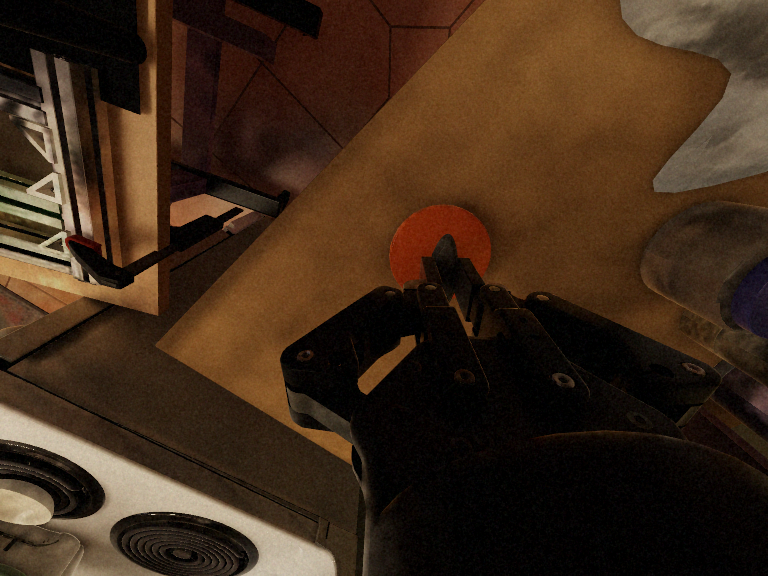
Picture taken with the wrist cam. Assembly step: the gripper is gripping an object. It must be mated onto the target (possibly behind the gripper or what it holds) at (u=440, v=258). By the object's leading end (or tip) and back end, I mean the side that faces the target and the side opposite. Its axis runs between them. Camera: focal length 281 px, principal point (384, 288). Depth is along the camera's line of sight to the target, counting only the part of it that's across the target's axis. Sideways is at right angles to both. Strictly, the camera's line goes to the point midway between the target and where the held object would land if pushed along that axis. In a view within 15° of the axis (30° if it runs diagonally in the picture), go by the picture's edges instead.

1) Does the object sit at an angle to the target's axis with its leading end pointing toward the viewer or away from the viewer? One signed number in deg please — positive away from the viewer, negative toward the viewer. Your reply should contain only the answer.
1
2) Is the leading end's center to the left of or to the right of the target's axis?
Left
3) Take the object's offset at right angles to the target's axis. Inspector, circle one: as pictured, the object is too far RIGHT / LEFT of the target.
Left
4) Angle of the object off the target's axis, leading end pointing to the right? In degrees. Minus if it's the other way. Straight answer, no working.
0
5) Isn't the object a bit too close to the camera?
Yes
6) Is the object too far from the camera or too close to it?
Too close to the camera, by 10.2 mm.
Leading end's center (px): (442, 274)
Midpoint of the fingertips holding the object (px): (442, 271)
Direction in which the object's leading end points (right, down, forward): [0.02, -0.43, 0.90]
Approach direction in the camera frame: [0.01, -0.45, 0.89]
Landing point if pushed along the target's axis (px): (430, 248)
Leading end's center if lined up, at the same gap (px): (453, 285)
